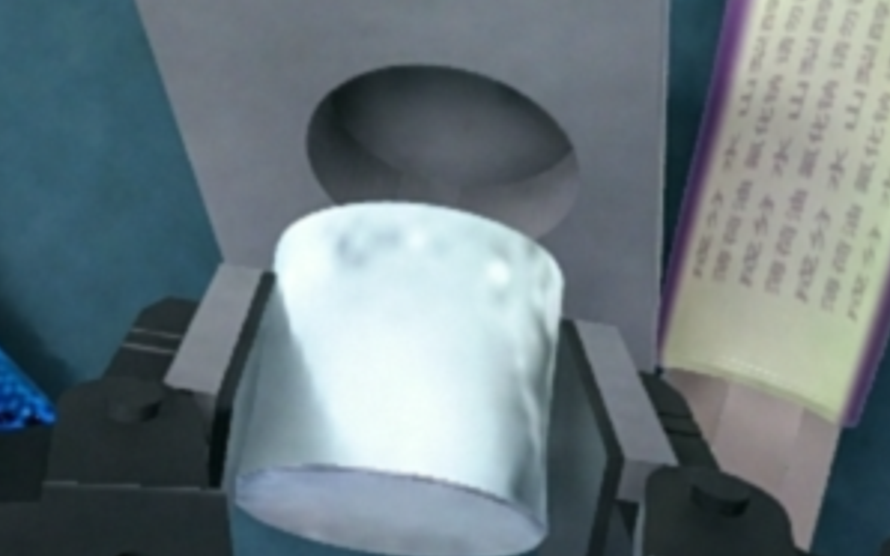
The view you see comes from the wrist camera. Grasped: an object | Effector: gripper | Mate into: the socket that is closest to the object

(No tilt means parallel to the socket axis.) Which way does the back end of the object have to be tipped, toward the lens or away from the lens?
Toward the lens
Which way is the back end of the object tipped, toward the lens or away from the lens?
Away from the lens
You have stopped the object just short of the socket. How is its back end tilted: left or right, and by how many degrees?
Right, 5°
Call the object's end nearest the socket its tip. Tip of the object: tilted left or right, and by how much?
Left by 5°
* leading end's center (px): (419, 268)
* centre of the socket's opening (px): (440, 165)
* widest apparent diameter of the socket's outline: 277 px
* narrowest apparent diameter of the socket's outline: 183 px
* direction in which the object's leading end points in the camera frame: [0.13, -0.84, 0.53]
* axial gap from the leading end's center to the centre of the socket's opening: 17 mm
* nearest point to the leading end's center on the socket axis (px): (416, 270)
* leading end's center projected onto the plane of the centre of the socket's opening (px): (442, 164)
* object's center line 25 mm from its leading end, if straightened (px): (377, 453)
